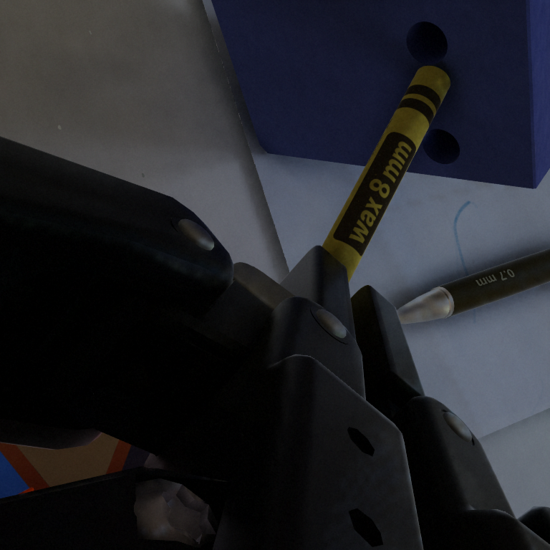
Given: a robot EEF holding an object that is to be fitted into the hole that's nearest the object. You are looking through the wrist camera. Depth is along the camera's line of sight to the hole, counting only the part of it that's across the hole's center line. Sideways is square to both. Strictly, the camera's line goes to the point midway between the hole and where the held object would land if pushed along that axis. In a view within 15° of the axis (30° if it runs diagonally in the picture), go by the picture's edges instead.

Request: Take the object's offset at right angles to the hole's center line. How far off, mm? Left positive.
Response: -6.6 mm
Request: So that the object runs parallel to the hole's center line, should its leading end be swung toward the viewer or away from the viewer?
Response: Away
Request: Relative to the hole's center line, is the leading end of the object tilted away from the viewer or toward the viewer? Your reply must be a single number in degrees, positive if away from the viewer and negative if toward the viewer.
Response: -10
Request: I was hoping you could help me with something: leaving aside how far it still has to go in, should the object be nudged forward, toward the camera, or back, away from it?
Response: forward
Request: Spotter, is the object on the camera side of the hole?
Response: No
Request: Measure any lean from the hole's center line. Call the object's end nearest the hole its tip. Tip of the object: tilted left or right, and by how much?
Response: Left by 13°
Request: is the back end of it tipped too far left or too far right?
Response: right
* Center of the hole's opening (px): (426, 43)
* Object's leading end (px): (433, 78)
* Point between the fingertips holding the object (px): (317, 317)
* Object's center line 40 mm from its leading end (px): (358, 220)
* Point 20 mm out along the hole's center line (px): (380, 87)
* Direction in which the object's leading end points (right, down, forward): [0.46, -0.82, 0.33]
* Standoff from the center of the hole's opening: 1.6 mm
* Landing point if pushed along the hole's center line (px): (437, 74)
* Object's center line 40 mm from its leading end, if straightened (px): (338, 177)
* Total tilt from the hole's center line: 17°
